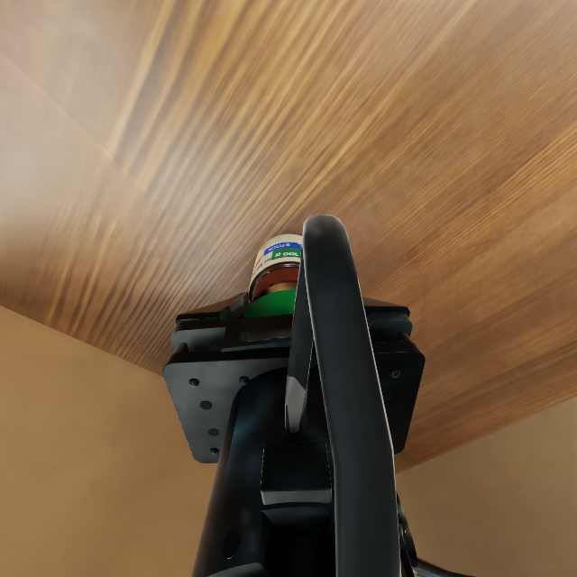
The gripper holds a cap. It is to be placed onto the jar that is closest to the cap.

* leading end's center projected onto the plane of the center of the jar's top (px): (291, 313)
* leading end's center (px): (291, 322)
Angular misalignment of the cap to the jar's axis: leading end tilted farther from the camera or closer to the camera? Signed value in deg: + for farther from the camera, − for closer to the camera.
-13
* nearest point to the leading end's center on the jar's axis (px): (290, 322)
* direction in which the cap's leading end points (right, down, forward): [-0.02, -0.72, 0.69]
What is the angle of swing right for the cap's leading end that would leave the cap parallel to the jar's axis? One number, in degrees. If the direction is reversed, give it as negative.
0
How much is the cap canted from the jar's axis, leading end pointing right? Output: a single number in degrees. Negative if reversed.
0
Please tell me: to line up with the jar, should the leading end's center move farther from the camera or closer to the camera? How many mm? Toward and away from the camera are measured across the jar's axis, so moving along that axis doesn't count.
0.5 mm farther
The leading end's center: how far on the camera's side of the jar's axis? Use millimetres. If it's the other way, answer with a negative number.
0.5
